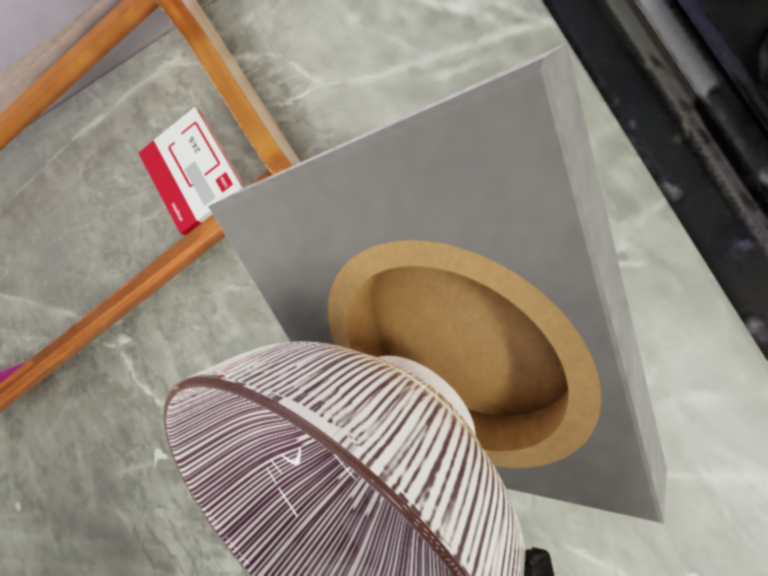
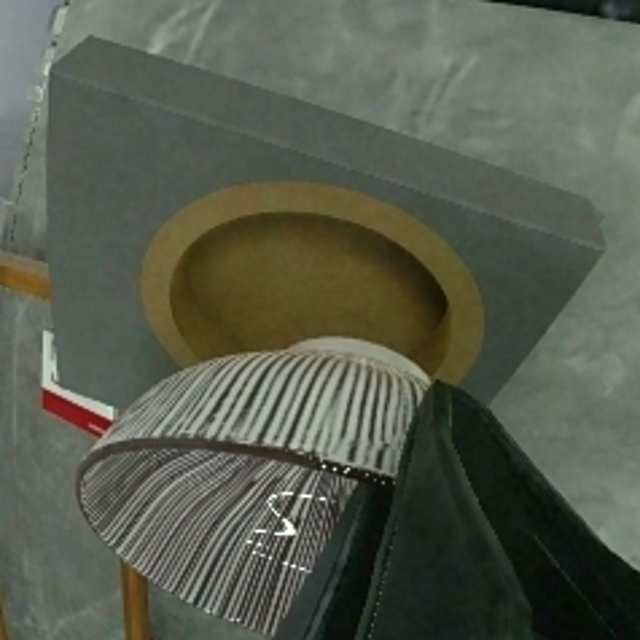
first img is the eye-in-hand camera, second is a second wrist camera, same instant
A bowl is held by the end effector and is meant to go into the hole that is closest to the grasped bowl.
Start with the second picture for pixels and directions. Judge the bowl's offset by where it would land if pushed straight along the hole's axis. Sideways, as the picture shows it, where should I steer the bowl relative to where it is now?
Further left

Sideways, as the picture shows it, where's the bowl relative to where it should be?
Too far right

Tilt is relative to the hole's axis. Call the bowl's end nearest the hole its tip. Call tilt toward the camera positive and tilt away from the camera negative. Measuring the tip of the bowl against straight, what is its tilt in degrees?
-2°

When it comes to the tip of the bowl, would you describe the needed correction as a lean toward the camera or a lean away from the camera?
Toward

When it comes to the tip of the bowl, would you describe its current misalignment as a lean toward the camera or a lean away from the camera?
Away

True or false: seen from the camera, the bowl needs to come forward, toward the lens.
True

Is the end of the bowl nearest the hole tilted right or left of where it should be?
right
